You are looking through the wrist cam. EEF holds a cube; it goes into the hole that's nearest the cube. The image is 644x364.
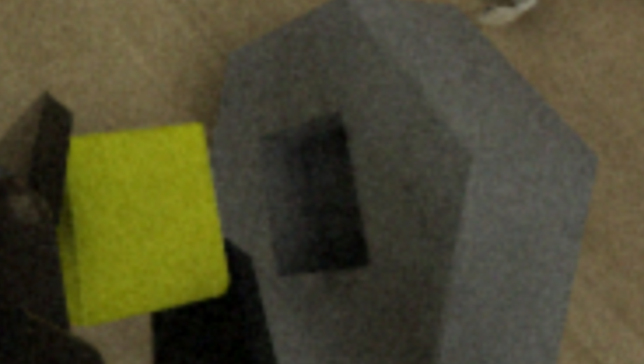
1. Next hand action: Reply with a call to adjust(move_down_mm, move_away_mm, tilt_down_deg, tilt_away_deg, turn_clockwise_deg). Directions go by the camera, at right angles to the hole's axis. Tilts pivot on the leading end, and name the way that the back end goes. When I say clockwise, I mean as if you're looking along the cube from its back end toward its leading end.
adjust(-2.0, 0.2, -6, 0, -4)
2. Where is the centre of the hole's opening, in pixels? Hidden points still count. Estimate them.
[307, 196]
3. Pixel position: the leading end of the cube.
[177, 210]
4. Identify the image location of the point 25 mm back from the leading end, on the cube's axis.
[59, 229]
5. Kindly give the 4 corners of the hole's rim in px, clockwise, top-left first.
[257, 139], [341, 109], [370, 266], [276, 276]
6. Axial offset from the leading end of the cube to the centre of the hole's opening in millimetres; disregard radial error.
33.2 mm
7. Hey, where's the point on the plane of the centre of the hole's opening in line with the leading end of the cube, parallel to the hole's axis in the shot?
[309, 205]
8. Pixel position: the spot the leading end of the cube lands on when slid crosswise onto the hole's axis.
[176, 199]
